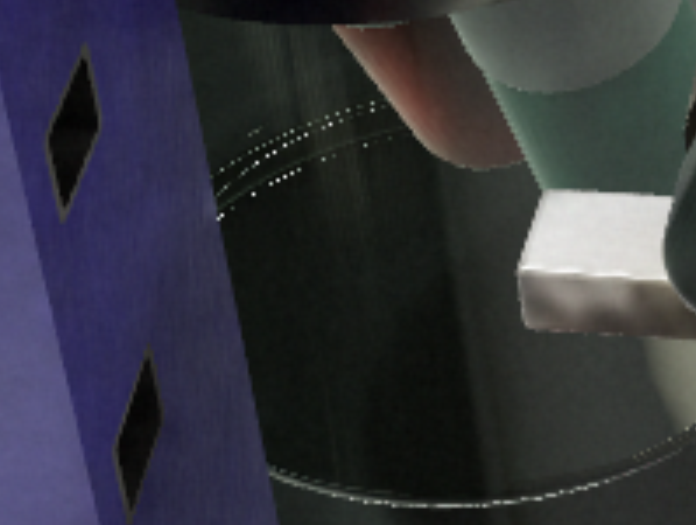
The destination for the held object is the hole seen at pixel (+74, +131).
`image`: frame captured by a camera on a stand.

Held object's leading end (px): [531, 257]
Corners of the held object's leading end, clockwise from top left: [541, 184], [548, 245], [522, 332], [513, 270]
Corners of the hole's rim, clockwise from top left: [84, 52], [99, 124], [63, 212], [47, 138]
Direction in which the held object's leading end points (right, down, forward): [-0.92, 0.02, 0.40]
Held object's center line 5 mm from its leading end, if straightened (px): [628, 257]
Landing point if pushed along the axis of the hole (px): [110, 256]
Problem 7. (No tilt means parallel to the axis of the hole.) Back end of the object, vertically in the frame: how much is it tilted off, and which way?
4°, down
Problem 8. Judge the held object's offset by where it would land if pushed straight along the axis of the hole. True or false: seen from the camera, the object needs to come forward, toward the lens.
True
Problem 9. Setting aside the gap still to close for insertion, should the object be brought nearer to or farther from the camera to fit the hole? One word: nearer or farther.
nearer
